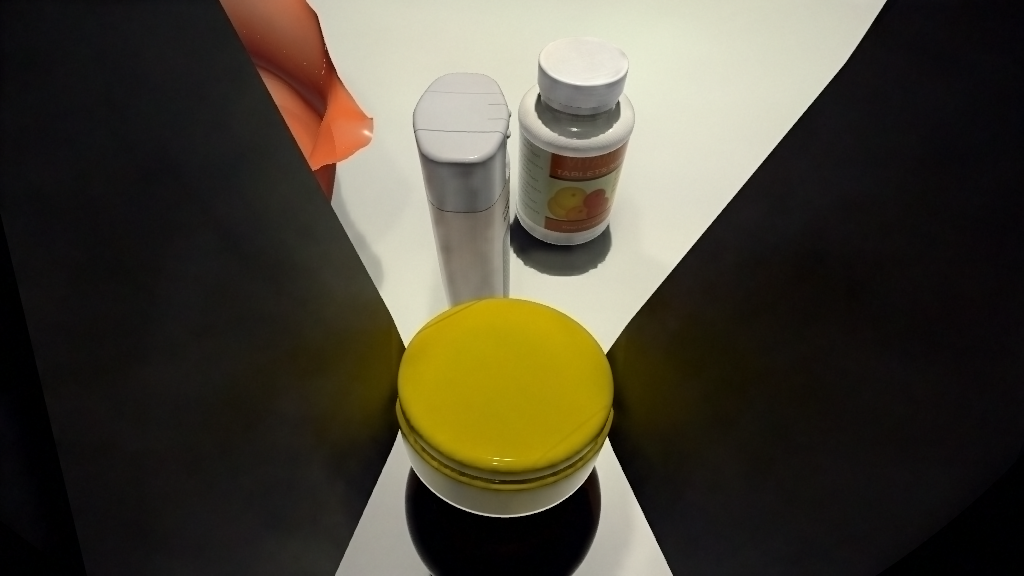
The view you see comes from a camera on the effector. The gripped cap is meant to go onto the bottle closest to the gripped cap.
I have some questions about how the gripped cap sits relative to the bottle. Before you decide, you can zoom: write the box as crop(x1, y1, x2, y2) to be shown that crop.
crop(380, 176, 780, 576)
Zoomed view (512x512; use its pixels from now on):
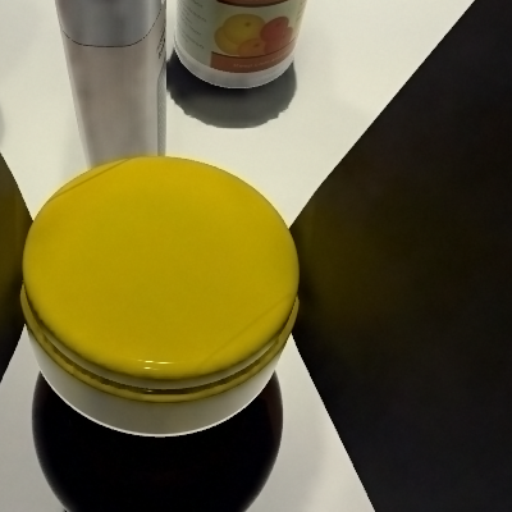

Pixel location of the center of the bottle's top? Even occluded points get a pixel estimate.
(157, 361)

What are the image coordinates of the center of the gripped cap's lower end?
(157, 309)

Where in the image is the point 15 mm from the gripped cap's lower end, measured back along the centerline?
(162, 247)

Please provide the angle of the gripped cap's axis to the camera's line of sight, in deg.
34.2°

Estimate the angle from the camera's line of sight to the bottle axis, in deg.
16.2°

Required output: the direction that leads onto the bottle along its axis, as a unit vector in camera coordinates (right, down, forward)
[-0.01, 0.58, 0.82]

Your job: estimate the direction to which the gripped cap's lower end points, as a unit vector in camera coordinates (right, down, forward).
[-0.06, 0.75, 0.66]

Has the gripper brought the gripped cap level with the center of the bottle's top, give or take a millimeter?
no

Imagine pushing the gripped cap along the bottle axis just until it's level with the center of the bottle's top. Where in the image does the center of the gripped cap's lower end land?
(157, 329)

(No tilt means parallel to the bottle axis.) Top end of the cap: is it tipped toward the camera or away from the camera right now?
away

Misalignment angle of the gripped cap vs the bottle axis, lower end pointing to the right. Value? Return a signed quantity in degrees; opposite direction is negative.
-3.0

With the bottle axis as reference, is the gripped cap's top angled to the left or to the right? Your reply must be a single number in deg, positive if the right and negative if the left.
3.0

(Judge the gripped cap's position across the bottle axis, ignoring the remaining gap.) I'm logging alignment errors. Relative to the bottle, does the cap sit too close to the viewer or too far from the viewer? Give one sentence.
It sits too far from the viewer.

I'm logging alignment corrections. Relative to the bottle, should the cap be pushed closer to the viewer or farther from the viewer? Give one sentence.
It should be pushed closer to the viewer.

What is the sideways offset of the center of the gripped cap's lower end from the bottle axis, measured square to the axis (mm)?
5 mm

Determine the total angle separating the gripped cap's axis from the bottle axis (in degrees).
13.8°
